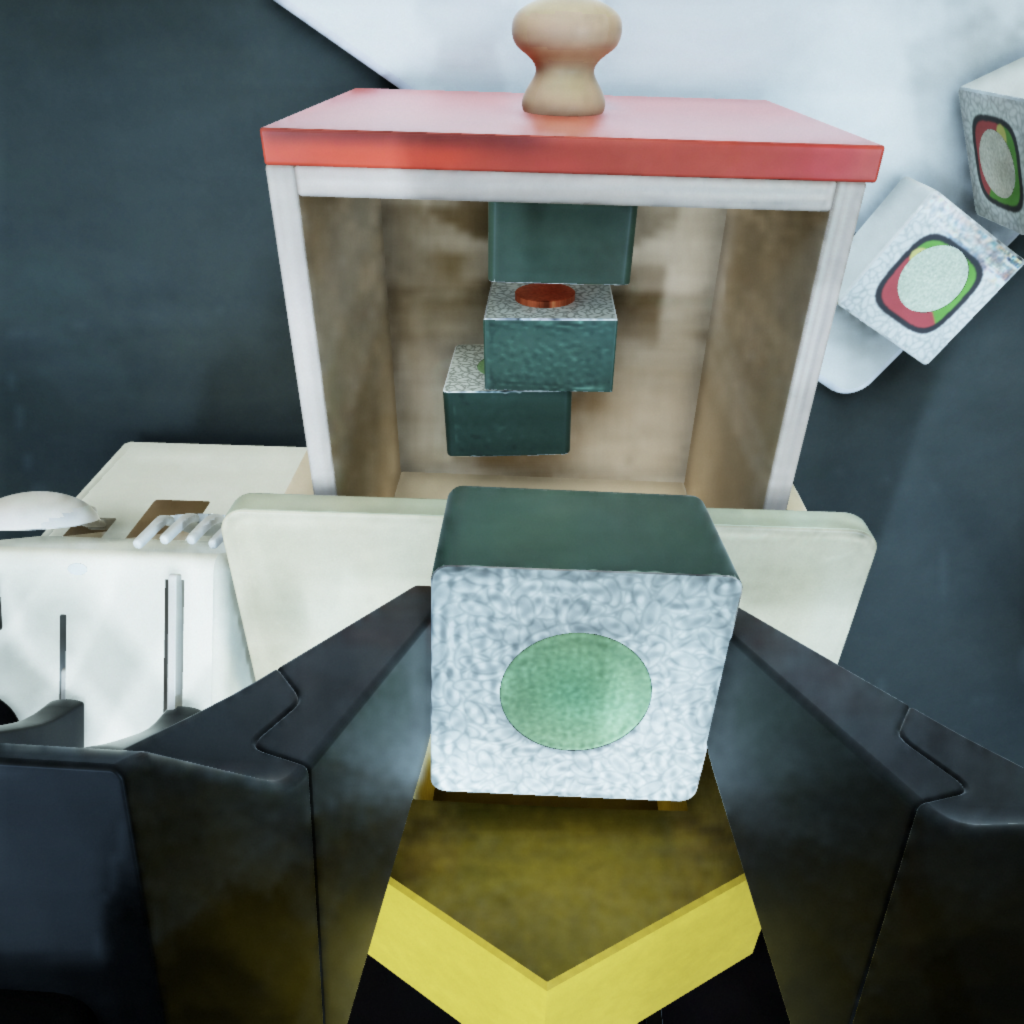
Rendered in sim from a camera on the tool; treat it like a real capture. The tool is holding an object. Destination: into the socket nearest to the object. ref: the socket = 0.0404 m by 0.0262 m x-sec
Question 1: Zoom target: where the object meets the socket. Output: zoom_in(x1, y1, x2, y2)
zoom_in(280, 450, 840, 1010)
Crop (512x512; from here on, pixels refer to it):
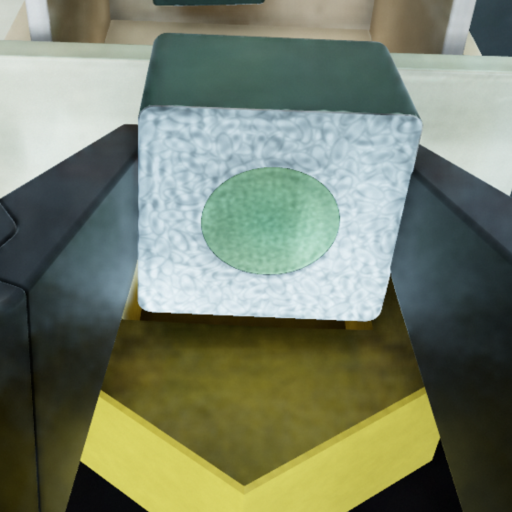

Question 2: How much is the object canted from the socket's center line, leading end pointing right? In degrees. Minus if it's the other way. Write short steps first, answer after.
Leading end at (256, 267)
30 mm back along its center line: (269, 111)
If it were straight, that would be at (265, 124)
The difference has a component of 3.5 px right
At about 7.0 px/mm, that's 3.5 / 7.0 = 0.5 mm
Its rear end leans asin(0.5 / 30) = 1° that way, so its leading end points left
Final answer: -1

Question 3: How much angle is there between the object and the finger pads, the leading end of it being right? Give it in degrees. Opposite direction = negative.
0

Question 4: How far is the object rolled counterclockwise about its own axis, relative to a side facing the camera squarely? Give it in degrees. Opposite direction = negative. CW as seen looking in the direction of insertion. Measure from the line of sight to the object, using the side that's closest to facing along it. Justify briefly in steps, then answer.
Across its leading end, its midline runs from (146, 262) to (365, 271)
Square to the camera, that would run from (148, 254) to (366, 279)
So it's rolled about 6° counterclockwise
Final answer: 6

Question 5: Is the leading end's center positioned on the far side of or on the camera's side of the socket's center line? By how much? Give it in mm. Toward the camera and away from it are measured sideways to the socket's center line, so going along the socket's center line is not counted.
camera's side, 5.3 mm

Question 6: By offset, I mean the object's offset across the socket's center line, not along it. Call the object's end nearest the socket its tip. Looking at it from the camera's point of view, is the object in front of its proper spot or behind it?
front

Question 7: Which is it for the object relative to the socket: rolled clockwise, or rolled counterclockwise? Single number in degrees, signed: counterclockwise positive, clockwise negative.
2

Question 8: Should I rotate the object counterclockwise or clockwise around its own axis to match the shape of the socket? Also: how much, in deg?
clockwise, 2°

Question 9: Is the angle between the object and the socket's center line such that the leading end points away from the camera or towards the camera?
towards

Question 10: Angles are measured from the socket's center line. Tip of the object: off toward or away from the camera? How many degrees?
Toward, 7°

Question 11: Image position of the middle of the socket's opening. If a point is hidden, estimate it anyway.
(246, 261)

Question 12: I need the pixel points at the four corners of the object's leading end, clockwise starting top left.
(152, 219), (354, 227), (378, 323), (139, 314)

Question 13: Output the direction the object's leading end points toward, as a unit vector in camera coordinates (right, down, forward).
[-0.04, 0.89, 0.45]

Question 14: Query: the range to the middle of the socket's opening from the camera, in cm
12.8 cm

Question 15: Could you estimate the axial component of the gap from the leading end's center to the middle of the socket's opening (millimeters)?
4.9 mm

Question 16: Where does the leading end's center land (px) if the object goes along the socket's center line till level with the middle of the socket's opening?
(254, 286)
